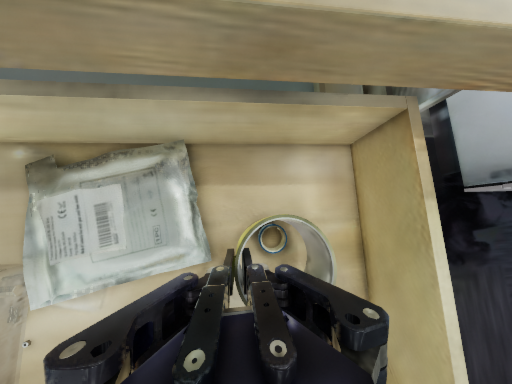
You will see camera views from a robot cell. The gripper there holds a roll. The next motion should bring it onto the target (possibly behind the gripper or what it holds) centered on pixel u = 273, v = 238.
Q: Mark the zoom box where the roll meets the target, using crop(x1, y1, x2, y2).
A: crop(190, 200, 310, 320)
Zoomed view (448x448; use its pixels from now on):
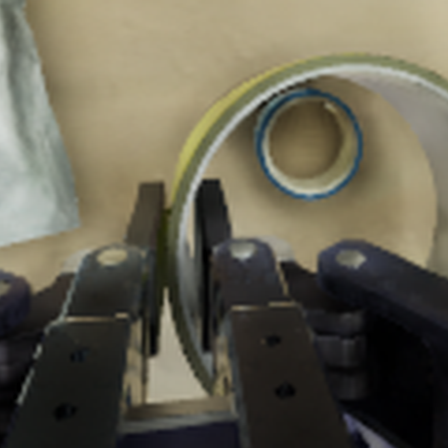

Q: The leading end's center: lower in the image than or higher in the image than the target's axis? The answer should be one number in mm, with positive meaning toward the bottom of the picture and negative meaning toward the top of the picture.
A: 16

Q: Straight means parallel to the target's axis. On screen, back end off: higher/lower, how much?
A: Higher, 4°

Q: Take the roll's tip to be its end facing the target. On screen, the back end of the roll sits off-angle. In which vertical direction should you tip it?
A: Down

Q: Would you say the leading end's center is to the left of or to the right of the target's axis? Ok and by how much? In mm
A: 1 mm left

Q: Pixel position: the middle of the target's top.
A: [310, 145]

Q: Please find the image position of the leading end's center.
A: [312, 202]

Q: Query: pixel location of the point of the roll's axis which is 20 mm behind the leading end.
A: [328, 217]

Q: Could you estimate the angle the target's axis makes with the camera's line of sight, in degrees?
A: 15

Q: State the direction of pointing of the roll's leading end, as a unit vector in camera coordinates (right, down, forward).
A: [-0.10, 0.19, 0.98]

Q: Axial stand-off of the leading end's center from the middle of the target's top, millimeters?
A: Unclear at this size: roughly 0 to 20 mm. A closer look would settle it.

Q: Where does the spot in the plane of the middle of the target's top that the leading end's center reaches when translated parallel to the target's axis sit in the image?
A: [308, 196]
